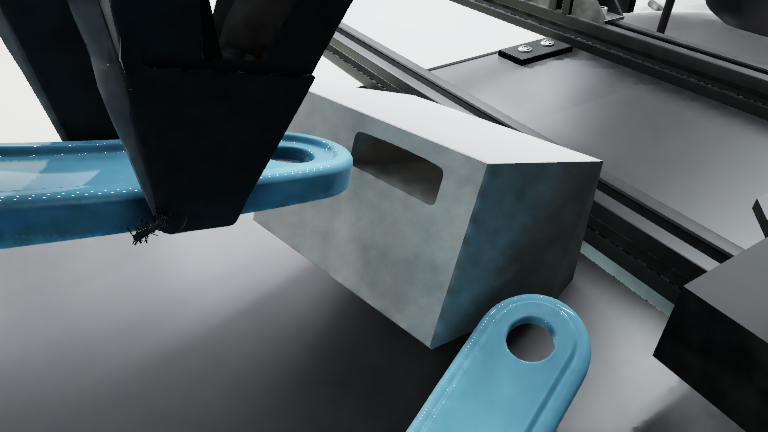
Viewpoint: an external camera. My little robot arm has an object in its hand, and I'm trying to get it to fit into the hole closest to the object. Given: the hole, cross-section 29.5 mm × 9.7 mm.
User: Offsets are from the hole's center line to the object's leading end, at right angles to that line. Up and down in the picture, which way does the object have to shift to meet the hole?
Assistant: Down
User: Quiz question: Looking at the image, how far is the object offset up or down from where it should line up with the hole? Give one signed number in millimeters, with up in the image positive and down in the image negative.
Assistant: +2 mm
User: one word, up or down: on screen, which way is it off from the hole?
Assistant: up
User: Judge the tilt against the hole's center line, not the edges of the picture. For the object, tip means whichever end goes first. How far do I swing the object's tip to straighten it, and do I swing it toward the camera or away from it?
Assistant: 2°, away from the camera
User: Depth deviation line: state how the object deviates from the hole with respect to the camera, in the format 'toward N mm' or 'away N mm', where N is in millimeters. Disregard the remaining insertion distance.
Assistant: away 5 mm
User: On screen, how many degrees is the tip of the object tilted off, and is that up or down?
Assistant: 4°, up
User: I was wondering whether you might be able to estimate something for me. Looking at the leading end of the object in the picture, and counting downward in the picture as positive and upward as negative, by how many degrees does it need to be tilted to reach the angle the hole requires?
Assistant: +4°
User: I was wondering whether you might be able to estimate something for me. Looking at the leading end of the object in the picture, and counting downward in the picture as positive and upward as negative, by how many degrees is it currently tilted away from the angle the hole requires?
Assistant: -4°
